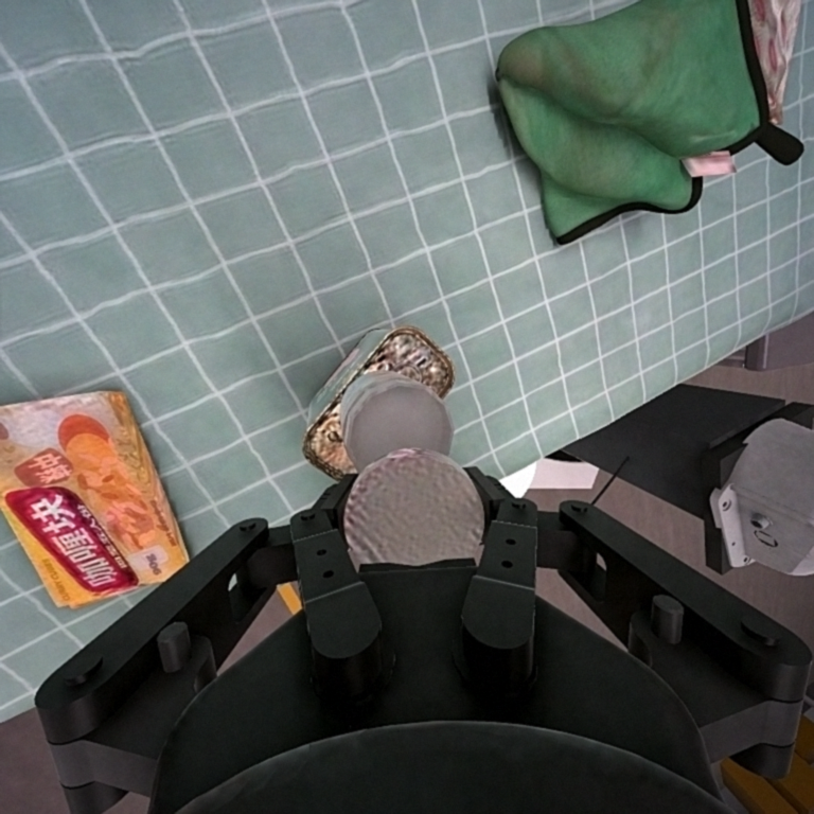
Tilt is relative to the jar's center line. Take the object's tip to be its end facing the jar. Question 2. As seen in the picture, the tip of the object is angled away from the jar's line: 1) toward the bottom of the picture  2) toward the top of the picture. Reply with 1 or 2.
1
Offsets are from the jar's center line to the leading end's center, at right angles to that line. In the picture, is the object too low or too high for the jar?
It's too low in the picture.
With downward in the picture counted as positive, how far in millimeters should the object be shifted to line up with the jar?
-27.7 mm
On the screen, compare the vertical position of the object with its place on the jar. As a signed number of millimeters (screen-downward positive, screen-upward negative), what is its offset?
+27.7 mm
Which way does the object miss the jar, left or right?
right
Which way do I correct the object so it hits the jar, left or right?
left
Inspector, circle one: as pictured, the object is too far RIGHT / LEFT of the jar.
Right
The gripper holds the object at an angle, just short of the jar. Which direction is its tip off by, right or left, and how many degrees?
Right, 15 degrees
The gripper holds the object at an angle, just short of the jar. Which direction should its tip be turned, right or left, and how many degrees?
Left, 15 degrees
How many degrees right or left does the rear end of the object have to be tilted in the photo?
15° right.
